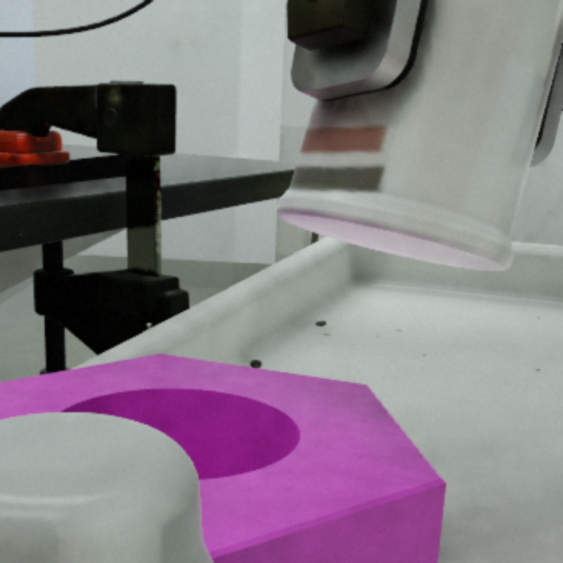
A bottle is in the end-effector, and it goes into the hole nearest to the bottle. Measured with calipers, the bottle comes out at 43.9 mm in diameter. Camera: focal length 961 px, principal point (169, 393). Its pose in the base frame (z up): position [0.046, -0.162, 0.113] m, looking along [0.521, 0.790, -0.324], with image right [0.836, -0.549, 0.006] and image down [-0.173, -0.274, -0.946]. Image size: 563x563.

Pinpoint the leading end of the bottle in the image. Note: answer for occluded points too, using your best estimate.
(389, 243)
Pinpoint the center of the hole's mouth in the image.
(172, 428)
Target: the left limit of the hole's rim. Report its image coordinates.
(48, 422)
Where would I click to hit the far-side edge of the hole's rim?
(185, 388)
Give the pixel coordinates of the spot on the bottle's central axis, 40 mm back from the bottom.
(448, 28)
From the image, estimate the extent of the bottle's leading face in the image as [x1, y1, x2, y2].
[275, 213, 509, 272]
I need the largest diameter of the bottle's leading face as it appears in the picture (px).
241 px
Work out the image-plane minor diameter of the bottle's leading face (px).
23 px
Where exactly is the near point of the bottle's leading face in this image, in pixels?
(411, 235)
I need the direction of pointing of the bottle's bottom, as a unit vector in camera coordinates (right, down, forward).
[-0.25, 0.96, 0.11]
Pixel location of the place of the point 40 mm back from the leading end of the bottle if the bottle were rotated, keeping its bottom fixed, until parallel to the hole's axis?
(407, 13)
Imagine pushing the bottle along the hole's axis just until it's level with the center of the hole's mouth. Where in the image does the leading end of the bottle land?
(375, 418)
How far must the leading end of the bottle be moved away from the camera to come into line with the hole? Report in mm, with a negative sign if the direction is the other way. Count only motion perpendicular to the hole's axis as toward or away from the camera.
-11
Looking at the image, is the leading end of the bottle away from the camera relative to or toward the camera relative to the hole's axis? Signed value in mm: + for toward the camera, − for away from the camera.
-11
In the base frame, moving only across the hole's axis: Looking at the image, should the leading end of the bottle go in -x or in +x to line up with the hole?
-x
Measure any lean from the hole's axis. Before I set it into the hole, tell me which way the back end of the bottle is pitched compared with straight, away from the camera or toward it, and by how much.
Away from the camera by 14°
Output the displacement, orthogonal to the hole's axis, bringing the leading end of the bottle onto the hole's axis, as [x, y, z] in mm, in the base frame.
[-37.1, 16.8, 0.0]
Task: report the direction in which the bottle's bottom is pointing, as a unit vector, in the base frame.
[-0.31, -0.04, -0.95]
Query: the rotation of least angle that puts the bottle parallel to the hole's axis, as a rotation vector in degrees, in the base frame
[2, -18, 0]
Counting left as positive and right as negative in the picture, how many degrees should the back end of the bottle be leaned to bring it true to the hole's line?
12°
